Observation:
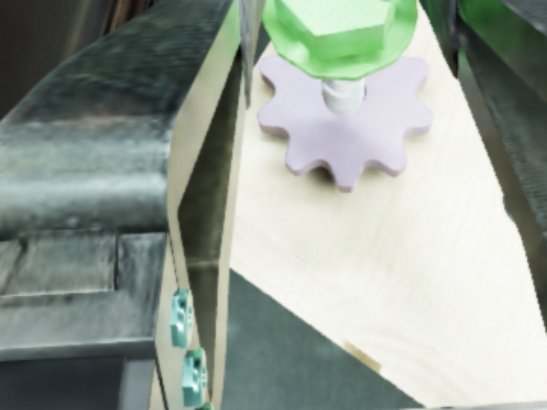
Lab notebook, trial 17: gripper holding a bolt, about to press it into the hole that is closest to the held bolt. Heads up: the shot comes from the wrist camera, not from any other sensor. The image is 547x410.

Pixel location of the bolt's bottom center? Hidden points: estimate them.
x=343, y=97
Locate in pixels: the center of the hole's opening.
x=343, y=90
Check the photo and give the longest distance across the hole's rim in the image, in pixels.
45 px
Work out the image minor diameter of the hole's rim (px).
43 px
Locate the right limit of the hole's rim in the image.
x=366, y=90
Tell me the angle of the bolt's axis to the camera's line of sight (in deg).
22.4 degrees
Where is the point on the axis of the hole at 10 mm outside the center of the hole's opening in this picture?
x=343, y=78
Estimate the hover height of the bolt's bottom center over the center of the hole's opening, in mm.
20.9 mm
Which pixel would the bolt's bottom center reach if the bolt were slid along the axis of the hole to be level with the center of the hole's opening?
x=343, y=120
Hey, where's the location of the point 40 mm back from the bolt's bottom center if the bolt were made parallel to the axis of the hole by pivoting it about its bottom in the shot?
x=343, y=39
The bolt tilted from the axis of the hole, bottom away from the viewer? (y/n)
No
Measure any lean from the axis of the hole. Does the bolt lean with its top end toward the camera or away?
away
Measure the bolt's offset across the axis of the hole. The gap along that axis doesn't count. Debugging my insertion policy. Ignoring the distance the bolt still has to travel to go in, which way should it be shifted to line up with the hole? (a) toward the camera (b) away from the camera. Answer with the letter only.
b
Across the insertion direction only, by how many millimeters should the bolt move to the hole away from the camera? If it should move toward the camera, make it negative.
+8.9 mm
